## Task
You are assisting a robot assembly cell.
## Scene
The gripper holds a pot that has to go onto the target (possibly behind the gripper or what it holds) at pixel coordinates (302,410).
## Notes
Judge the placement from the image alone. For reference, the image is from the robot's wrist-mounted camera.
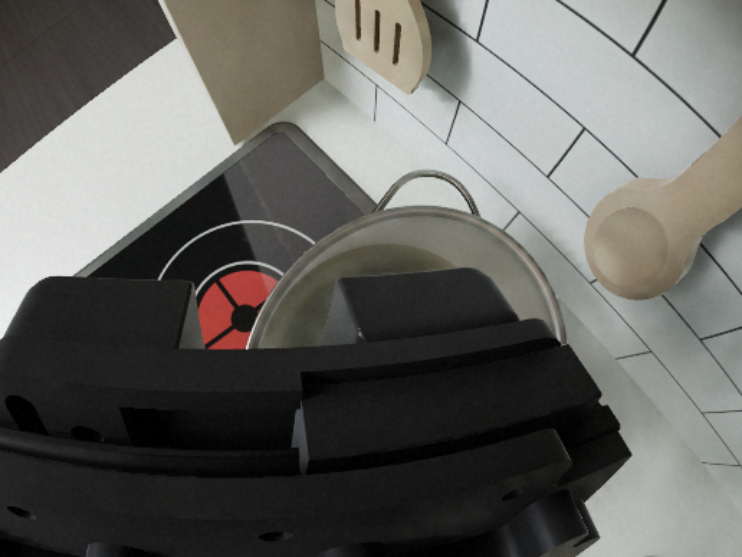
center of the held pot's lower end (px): [379, 368]
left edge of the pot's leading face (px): [268, 378]
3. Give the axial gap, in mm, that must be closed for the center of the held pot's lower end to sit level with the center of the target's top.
Hard to tell when looking along the axis: roughly 14 to 38 mm. A side view would settle it.
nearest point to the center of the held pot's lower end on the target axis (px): [296, 413]
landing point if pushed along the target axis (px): [376, 369]
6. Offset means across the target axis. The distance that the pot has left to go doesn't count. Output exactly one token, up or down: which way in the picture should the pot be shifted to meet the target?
down
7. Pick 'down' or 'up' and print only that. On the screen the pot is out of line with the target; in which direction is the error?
up
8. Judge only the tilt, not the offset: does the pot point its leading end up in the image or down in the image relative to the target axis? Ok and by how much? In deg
up, 8.6 deg
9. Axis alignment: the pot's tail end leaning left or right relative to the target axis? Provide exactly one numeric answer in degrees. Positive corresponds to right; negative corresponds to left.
13.9
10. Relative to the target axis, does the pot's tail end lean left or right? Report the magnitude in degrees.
right, 13.9 deg
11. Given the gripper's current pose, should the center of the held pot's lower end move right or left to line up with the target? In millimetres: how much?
left, 36.1 mm
